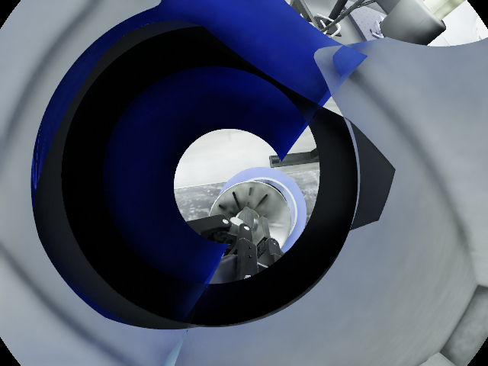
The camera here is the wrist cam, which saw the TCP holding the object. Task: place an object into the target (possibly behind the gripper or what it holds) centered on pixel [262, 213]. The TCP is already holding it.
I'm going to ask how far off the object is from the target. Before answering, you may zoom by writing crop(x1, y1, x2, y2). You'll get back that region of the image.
crop(170, 140, 350, 320)
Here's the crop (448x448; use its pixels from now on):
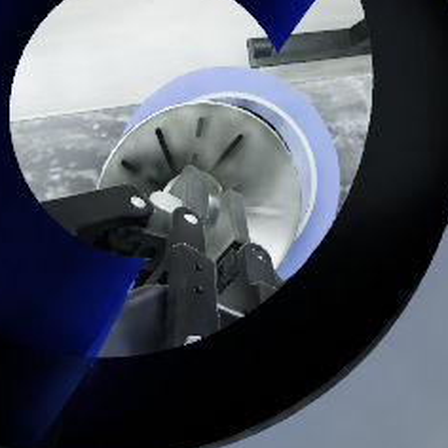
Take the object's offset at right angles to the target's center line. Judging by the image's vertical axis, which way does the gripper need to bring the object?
Up
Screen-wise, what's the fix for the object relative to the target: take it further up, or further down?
Take it further up on the screen.
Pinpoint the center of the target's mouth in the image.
[230, 182]
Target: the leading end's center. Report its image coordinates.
[192, 203]
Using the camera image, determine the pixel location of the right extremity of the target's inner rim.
[312, 180]
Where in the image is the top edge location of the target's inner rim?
[230, 96]
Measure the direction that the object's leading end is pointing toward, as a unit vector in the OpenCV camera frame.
[-0.24, 0.03, 0.97]
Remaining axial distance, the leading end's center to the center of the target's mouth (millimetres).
Can't tell exactly from nearly end-on: roughly 0 to 14 mm. A look from the side would settle it.
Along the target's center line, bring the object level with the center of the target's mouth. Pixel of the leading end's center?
[190, 201]
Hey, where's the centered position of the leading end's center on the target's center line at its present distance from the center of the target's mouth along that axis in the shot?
[234, 183]
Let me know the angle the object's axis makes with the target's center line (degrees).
10°
